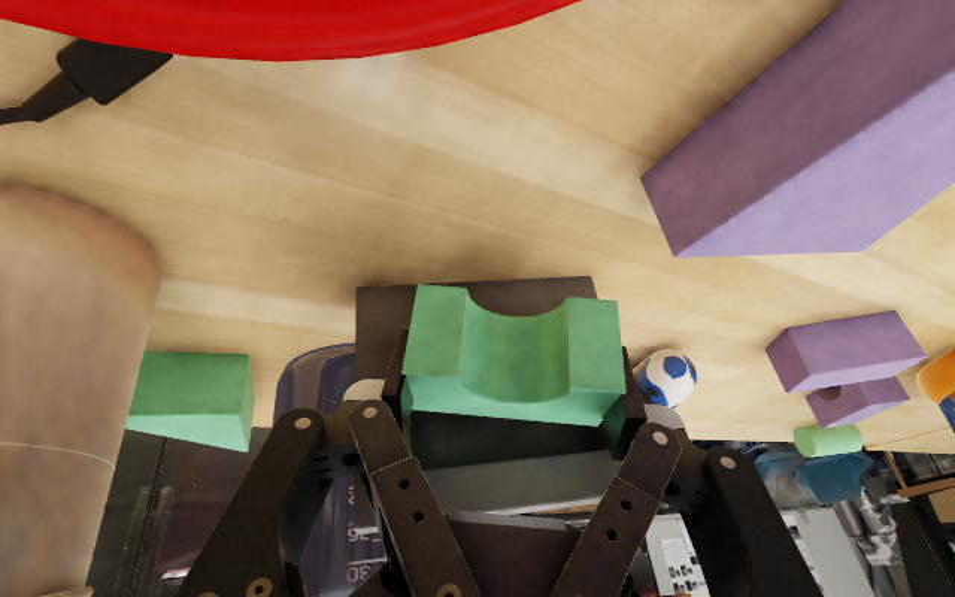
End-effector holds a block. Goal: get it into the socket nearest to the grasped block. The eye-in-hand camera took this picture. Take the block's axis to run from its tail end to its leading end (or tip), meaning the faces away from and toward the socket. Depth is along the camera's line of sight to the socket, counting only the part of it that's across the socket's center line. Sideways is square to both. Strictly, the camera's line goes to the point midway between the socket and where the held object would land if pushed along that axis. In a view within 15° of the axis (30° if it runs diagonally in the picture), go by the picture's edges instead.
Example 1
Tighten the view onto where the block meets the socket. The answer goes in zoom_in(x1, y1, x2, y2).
zoom_in(280, 237, 640, 597)
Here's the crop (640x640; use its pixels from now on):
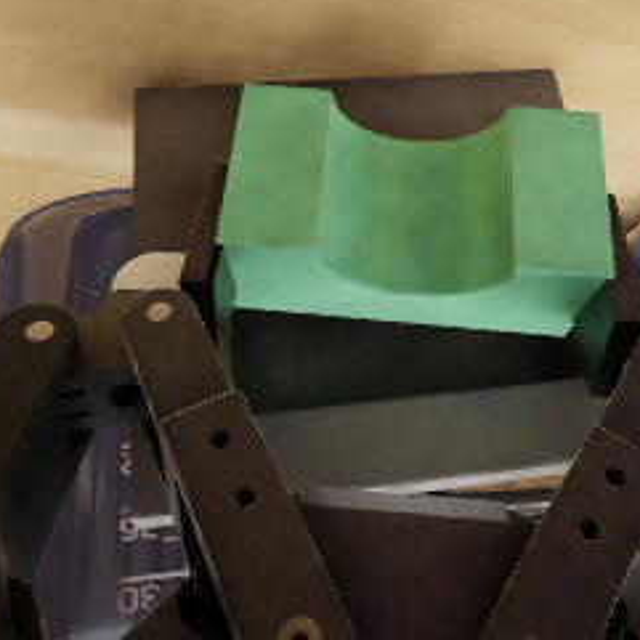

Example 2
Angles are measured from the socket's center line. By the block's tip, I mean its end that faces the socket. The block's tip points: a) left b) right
b

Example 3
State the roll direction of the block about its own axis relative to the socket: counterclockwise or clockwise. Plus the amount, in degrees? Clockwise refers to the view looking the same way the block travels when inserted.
clockwise, 12 deg

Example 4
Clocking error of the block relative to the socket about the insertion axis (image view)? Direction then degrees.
CW 12 deg

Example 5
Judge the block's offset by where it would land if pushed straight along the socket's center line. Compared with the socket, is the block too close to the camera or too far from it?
Too far

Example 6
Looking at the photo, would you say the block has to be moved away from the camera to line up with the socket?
No
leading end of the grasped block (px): [402, 245]
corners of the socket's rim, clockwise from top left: [224, 234], [540, 209], [585, 377], [233, 417]
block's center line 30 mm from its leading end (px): [415, 187]
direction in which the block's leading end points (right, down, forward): [-0.03, 0.53, 0.85]
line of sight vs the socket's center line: 21 deg
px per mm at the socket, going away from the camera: 4.1
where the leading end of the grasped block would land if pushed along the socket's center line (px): [398, 254]
